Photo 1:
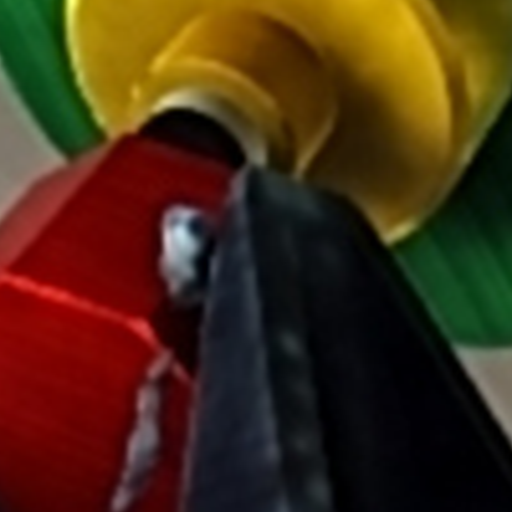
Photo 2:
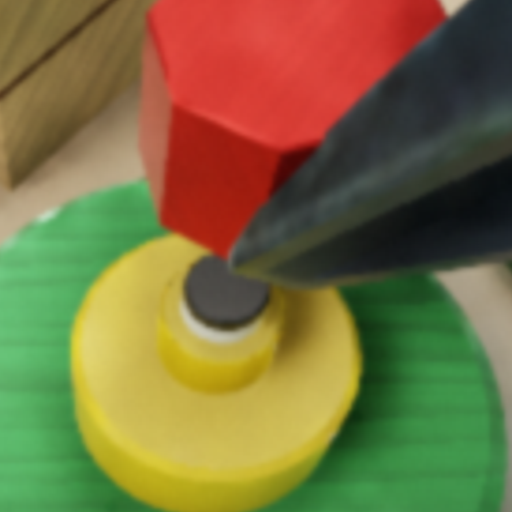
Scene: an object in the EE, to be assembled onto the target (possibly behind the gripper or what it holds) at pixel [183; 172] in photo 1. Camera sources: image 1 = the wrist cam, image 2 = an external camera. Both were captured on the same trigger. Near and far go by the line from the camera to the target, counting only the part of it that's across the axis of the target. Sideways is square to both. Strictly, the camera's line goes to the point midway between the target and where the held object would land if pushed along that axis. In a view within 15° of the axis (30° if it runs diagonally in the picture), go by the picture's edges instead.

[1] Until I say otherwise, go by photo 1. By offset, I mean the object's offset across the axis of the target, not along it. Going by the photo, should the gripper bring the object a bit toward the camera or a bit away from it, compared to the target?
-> A bit away from the camera, 3.4 mm.
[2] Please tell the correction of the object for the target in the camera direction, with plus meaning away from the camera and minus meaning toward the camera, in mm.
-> +3.4 mm
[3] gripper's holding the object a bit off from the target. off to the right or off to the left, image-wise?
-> to the right
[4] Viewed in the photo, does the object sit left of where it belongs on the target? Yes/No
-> No
